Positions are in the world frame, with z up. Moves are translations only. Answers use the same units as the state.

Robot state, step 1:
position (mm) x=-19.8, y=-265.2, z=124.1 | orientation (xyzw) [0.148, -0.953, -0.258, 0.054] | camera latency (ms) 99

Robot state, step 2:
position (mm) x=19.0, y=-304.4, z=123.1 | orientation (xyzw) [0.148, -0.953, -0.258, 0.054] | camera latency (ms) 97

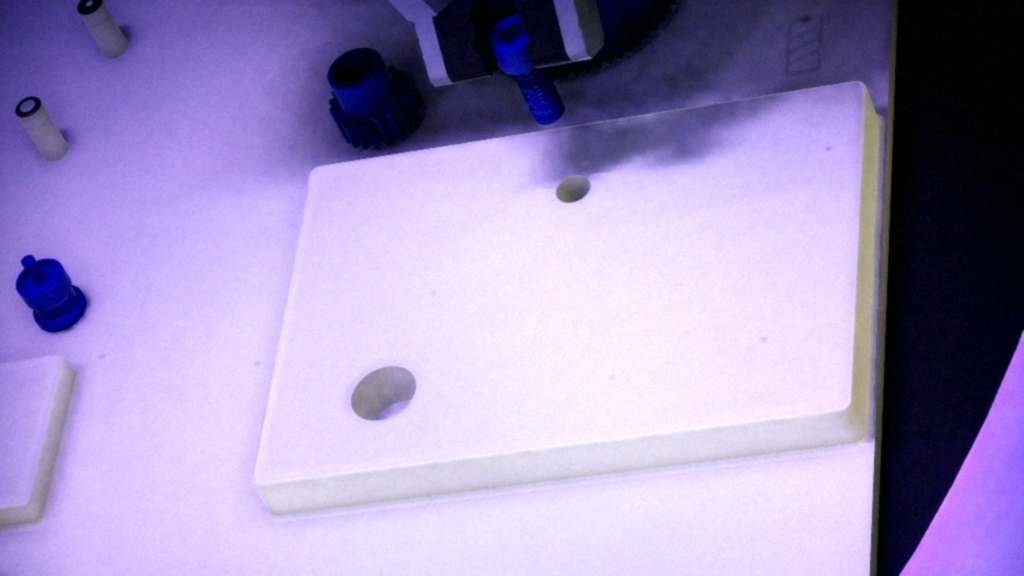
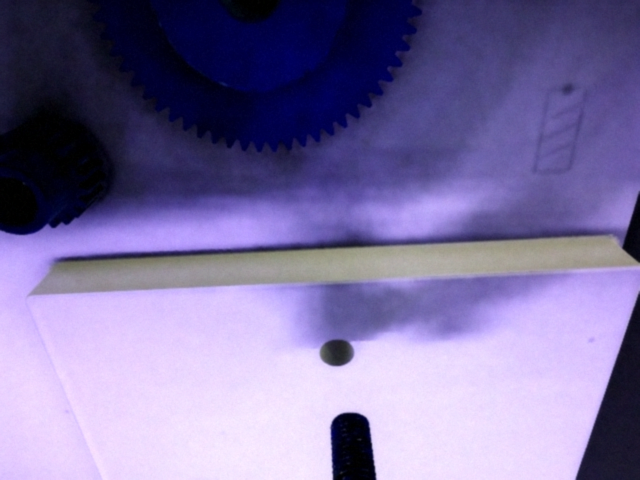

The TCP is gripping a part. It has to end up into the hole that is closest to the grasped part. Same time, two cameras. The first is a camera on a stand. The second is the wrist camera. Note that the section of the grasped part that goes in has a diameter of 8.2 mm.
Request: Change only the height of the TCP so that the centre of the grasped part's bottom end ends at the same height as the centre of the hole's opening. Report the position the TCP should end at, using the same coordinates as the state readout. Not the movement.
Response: x=19.0, y=-304.4, z=98.2
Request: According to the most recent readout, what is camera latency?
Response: 97 ms
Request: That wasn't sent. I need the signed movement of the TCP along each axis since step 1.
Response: x=38.8, y=-39.2, z=-1.0
